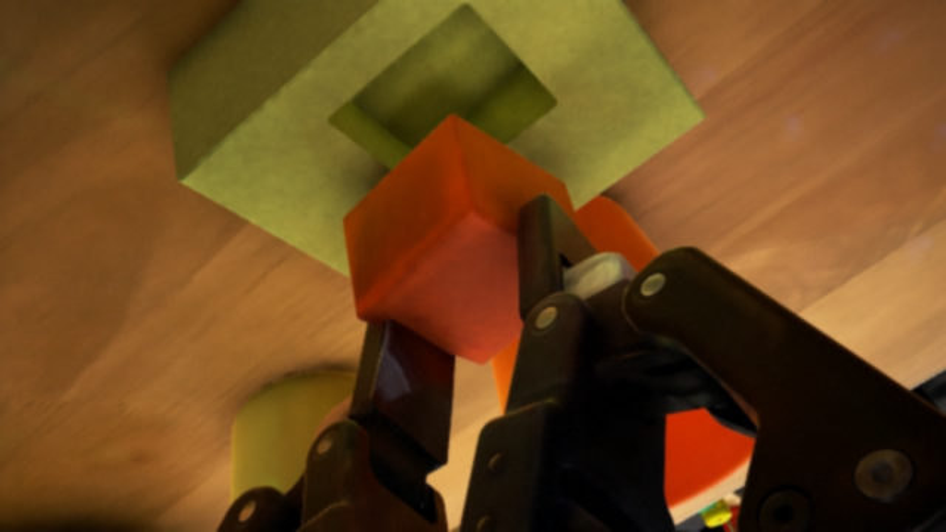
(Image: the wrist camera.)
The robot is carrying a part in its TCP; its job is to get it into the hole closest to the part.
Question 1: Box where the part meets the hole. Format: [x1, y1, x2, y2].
[160, 0, 640, 480]
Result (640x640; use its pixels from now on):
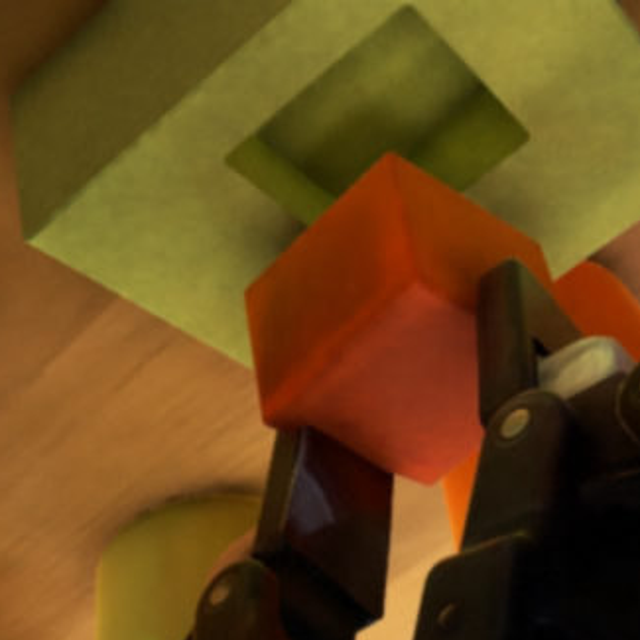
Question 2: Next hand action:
Tilt the part's rear end 6 deg right, pivoting on its leading end. Turn it 10 deg clockwise, as seen from its rear end. Shift the part 5.7 mm right and 16.5 mm toward the camera. Then guide it straight in.
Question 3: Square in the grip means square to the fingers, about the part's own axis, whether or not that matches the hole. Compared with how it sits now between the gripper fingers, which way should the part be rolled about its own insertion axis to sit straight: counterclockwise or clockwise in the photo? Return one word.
clockwise
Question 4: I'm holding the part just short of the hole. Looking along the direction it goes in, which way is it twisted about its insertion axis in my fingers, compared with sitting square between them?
Counterclockwise
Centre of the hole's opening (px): (384,148)
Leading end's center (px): (394,266)
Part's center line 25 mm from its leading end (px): (420,382)
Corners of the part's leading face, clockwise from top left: (238,290), (388,146), (546,241), (398,363)
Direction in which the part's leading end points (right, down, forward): [-0.18, -0.77, 0.62]
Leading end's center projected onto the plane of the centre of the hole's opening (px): (379,228)
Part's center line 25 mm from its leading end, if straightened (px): (437,377)
